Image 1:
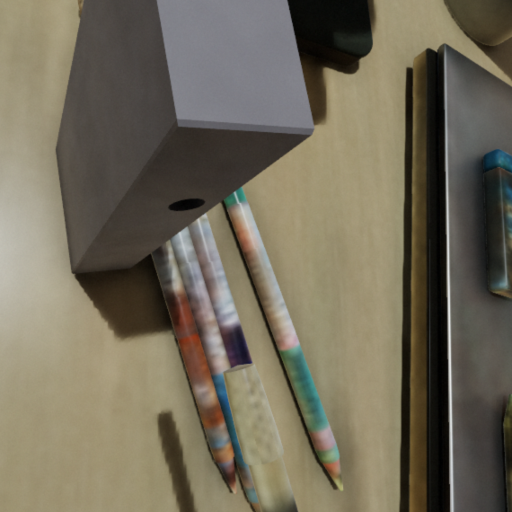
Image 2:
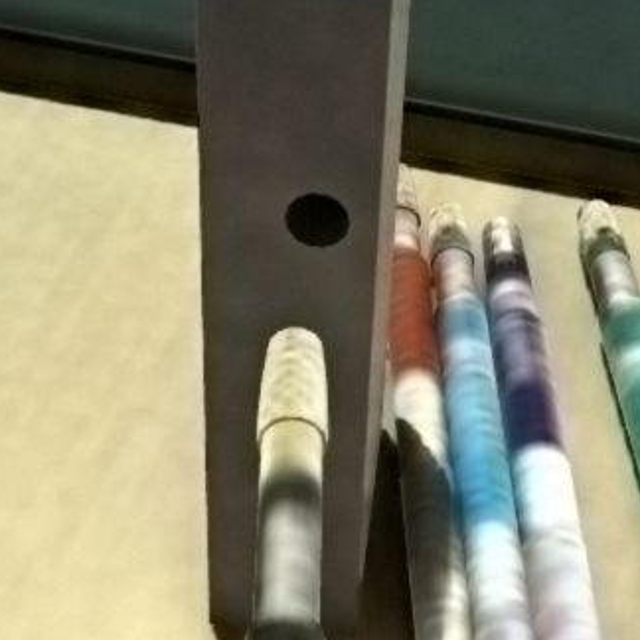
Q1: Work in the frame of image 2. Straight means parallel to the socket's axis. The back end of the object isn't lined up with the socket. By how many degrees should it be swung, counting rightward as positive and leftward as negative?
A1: -5°
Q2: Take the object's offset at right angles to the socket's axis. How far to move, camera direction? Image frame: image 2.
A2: 7.5 mm away from the camera.
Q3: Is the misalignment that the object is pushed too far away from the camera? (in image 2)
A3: No
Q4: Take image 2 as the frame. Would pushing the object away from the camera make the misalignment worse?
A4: No
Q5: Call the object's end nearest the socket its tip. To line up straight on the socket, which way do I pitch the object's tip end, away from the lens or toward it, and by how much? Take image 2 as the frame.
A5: Toward the lens, 4°
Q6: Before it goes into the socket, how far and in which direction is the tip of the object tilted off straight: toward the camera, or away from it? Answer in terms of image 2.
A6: 4° away from the camera
